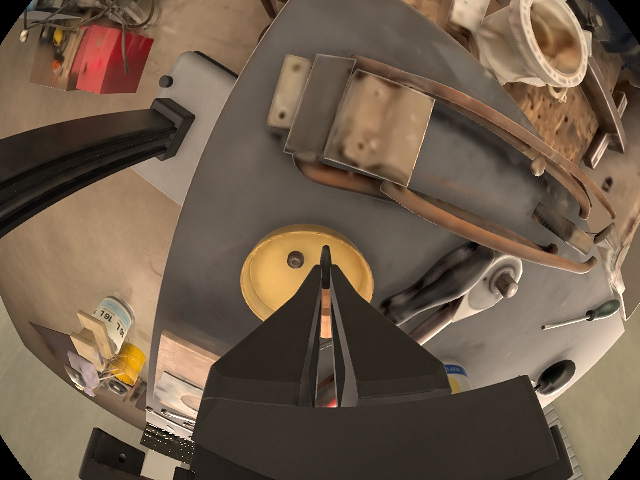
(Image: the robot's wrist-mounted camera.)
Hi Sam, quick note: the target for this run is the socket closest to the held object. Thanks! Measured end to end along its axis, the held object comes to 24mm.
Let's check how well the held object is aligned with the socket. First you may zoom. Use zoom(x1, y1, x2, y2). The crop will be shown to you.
zoom(260, 220, 370, 330)
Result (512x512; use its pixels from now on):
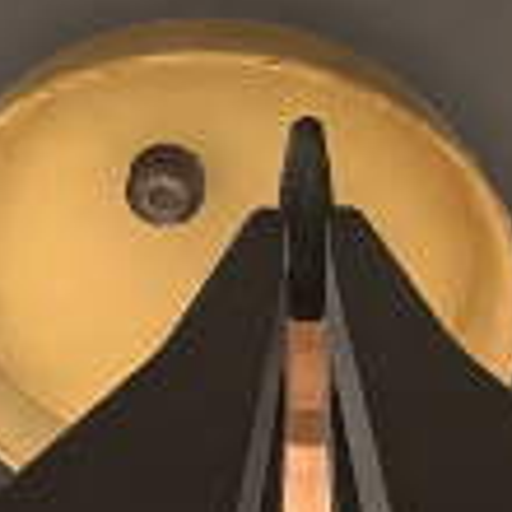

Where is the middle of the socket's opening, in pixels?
(309, 380)

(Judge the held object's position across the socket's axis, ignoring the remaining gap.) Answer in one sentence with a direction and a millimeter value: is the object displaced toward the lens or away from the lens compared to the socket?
It is displaced 3.9 mm toward the lens.

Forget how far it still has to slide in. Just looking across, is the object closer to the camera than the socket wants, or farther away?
closer

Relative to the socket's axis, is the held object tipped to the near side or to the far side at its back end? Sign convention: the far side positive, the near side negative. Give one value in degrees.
5

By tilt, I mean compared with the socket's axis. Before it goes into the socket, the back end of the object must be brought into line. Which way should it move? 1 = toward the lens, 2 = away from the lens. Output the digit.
1

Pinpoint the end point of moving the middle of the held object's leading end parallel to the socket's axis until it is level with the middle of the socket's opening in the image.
(307, 408)

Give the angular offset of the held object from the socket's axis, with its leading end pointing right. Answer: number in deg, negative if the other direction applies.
0

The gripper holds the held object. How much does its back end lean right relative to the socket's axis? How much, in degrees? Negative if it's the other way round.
0

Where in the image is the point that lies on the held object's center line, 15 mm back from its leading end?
(305, 198)

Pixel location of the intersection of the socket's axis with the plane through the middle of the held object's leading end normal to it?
(308, 278)

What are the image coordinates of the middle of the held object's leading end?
(305, 308)

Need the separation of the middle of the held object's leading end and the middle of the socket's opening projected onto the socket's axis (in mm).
18.8

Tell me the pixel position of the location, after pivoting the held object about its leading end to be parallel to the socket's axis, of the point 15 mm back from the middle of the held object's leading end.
(304, 208)

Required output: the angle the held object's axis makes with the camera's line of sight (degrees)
43
